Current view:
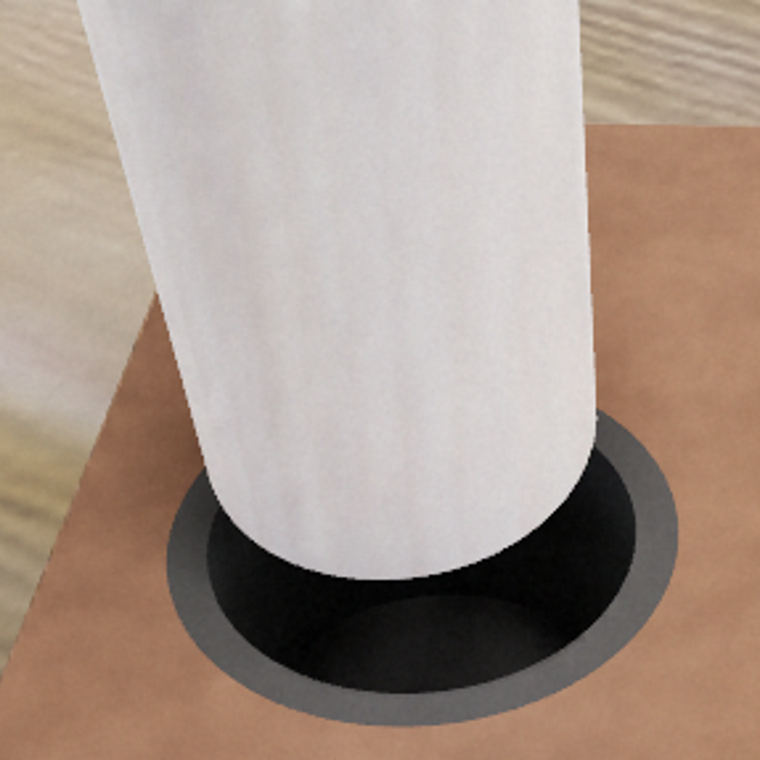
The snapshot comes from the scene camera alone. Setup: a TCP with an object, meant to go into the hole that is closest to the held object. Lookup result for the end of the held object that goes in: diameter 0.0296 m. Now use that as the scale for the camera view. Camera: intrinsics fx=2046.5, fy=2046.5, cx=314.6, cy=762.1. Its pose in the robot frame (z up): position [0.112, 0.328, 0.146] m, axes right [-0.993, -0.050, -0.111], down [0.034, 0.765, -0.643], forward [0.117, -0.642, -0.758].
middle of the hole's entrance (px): x=419, y=534
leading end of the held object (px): x=398, y=428
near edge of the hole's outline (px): x=435, y=692
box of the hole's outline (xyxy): [206, 395, 634, 692]
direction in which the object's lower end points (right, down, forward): [0.14, 0.55, 0.82]
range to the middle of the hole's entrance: 15.4 cm
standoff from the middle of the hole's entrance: 4.4 mm
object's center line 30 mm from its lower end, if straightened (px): x=361, y=71
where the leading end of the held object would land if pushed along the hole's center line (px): x=403, y=472
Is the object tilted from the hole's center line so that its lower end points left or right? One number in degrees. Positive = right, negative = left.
2
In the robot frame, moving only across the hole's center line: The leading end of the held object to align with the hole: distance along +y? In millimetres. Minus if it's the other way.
7.0
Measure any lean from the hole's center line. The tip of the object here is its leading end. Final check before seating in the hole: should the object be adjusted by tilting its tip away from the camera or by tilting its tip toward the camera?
It should be adjusted by tilting its tip 6° toward the camera.
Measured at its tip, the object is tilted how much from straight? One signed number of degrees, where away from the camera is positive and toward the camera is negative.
+6°
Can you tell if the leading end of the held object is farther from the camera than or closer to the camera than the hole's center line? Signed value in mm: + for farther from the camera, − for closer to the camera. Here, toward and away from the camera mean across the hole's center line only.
7.1
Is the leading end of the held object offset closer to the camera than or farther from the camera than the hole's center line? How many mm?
farther, 7.1 mm
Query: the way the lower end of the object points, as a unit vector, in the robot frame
[-0.02, -0.11, -0.99]
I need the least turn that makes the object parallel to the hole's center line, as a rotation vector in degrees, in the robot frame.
[6, -1, 0]
